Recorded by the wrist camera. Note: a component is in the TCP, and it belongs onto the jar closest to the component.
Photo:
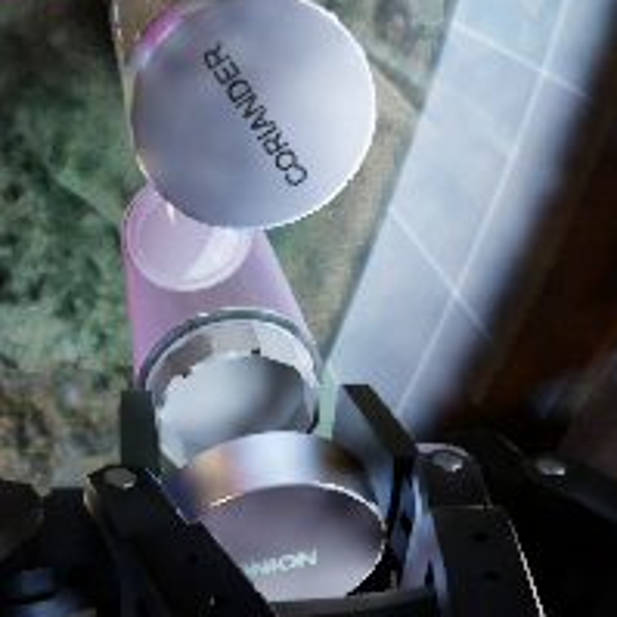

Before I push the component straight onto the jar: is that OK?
No. Shift the component 2.1 mm toward the viewer. Then push it straight on.
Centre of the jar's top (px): [238, 418]
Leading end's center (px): [261, 512]
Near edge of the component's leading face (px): [243, 436]
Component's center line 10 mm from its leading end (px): [270, 552]
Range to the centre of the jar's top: 16.6 cm
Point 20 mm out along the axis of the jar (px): [254, 484]
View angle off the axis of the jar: 43°
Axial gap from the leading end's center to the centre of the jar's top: 25.8 mm
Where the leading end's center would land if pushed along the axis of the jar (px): [240, 425]
